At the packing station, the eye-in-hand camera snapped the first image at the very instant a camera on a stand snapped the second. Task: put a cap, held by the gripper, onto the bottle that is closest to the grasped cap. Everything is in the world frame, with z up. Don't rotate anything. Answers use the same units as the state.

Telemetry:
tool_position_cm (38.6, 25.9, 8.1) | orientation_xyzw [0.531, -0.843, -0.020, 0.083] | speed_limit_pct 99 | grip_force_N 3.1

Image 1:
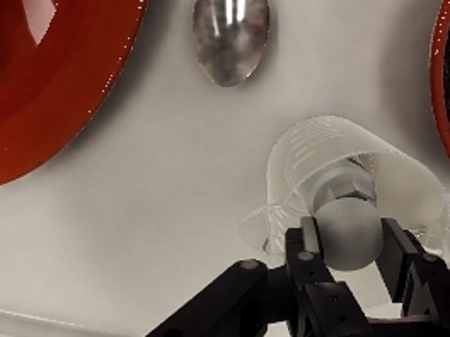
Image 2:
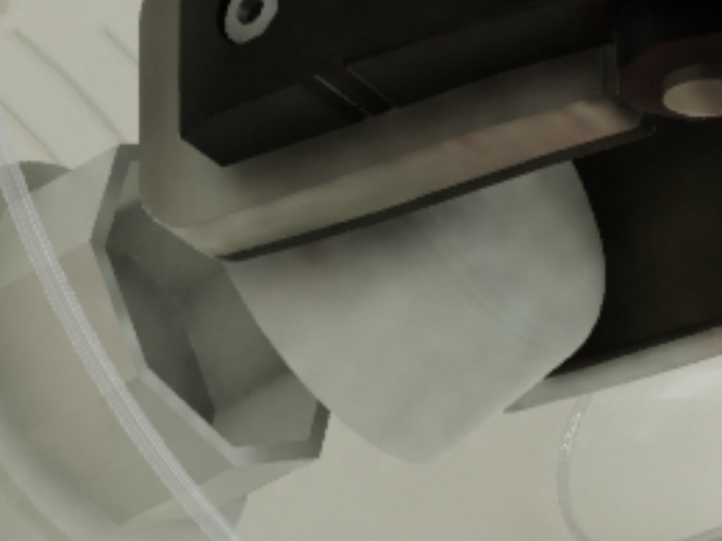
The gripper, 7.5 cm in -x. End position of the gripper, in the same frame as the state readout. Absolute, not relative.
(31.1, 25.9, 8.1)
